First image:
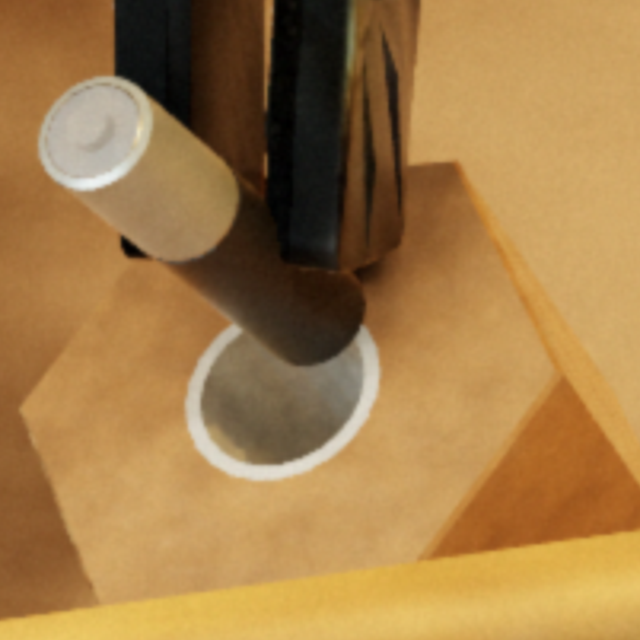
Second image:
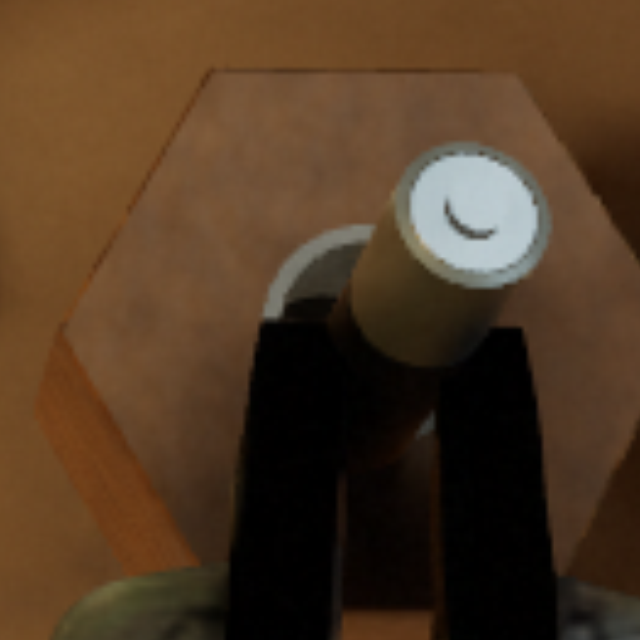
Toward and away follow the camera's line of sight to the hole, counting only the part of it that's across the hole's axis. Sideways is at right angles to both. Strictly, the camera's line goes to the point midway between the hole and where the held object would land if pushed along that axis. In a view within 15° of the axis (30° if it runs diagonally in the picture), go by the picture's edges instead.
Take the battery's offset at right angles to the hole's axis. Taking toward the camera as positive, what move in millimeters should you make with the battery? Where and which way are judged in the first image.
3.7 mm

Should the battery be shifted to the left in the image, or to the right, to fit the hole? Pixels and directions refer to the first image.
It should be shifted to the left.

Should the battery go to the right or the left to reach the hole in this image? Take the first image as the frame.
The left

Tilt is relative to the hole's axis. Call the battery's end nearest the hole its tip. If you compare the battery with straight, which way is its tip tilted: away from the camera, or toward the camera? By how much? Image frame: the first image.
Away from the camera, 6 degrees

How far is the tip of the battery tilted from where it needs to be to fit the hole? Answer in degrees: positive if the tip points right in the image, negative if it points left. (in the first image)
+7°

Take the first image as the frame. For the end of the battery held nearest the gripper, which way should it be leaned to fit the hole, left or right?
right

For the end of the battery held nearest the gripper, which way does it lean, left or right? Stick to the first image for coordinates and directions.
left
